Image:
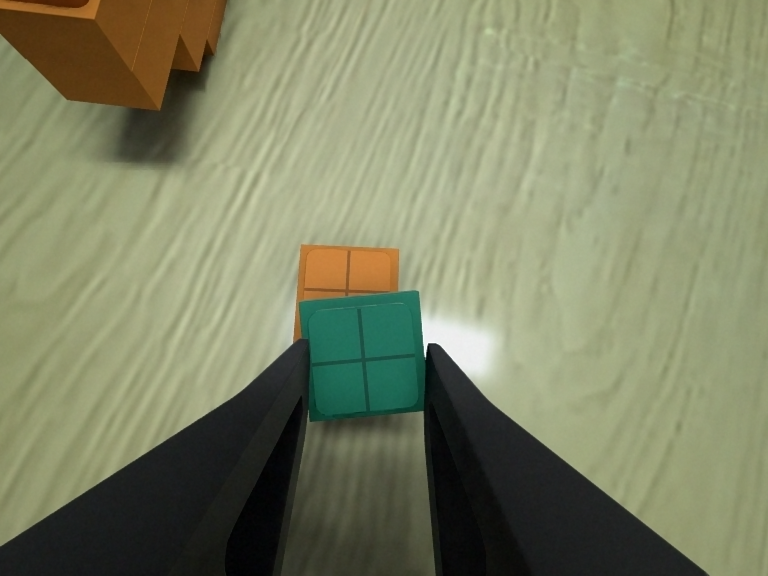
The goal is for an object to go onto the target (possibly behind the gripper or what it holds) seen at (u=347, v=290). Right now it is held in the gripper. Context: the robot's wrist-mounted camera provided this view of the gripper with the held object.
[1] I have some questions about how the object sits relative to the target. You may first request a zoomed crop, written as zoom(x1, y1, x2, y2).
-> zoom(160, 200, 480, 520)
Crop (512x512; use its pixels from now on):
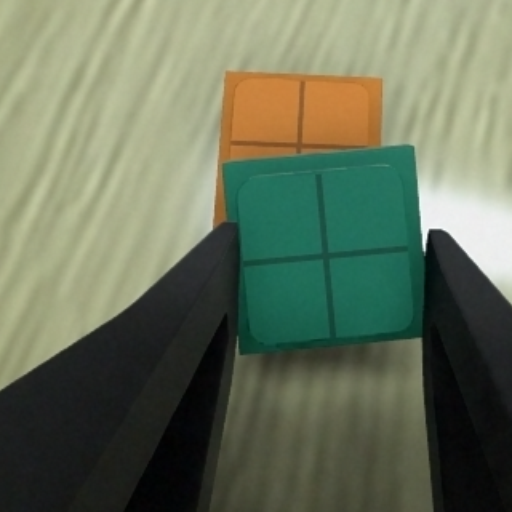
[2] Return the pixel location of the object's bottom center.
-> (327, 241)
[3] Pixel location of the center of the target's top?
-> (299, 145)
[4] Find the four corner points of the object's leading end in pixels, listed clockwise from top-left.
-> (230, 160), (409, 144), (424, 322), (246, 339)
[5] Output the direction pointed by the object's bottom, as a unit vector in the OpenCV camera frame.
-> [-0.02, -0.02, 1.00]
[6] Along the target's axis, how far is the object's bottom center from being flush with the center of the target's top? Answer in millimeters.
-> Can't tell exactly when looking along the axis: roughly 3 to 18 mm. A look from the side would settle it.
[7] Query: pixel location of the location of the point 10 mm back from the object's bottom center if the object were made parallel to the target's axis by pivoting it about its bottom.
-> (328, 234)
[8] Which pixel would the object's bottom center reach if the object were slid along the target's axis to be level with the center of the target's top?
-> (327, 244)
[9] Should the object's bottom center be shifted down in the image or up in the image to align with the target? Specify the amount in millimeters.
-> up, 18.6 mm
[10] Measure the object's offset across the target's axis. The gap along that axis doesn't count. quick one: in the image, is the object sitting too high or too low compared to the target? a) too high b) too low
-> b
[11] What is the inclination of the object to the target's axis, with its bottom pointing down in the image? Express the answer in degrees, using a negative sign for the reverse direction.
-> -15
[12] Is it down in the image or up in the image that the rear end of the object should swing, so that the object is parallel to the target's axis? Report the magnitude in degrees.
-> up, 15°
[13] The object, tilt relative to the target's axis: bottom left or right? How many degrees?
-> right, 1°
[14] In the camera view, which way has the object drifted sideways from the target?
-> To the right
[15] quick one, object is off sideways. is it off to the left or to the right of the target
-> to the right
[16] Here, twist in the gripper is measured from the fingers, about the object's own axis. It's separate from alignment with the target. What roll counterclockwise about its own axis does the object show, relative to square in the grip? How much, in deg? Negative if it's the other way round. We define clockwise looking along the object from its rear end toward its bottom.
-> 7
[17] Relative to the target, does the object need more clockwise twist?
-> Yes.
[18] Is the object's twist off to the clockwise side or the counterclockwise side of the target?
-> counterclockwise
